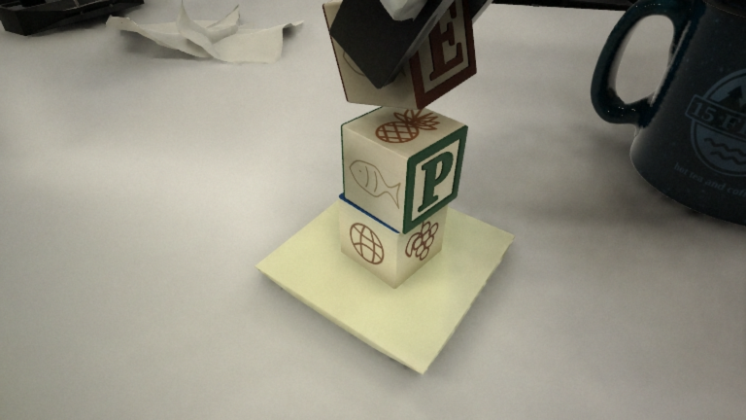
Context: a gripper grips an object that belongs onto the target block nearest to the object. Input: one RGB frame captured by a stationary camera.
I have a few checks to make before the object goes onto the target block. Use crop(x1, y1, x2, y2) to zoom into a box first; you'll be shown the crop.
crop(270, 0, 520, 250)
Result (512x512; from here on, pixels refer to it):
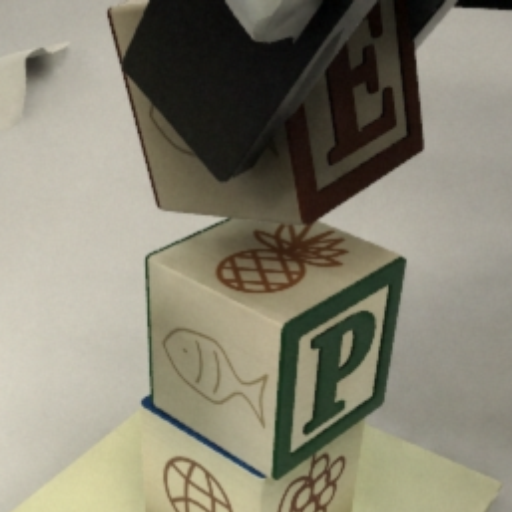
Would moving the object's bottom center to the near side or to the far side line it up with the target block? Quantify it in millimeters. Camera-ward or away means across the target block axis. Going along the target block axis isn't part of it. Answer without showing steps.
near side, 3.4 mm
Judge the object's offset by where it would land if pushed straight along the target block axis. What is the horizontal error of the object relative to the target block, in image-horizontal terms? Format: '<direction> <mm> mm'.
right 1.4 mm
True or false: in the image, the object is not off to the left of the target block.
True
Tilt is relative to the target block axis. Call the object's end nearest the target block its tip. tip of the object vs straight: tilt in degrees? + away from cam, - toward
-5°
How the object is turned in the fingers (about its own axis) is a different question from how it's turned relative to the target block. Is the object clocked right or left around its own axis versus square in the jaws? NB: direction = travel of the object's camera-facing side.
left
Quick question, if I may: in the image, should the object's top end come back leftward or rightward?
It should come back 13° rightward.
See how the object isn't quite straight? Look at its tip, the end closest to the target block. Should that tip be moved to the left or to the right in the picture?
Left
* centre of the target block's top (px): (276, 255)
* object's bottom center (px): (289, 181)
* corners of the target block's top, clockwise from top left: (142, 254), (268, 198), (409, 255), (285, 327)
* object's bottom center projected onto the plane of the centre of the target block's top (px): (285, 245)
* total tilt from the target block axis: 14 deg
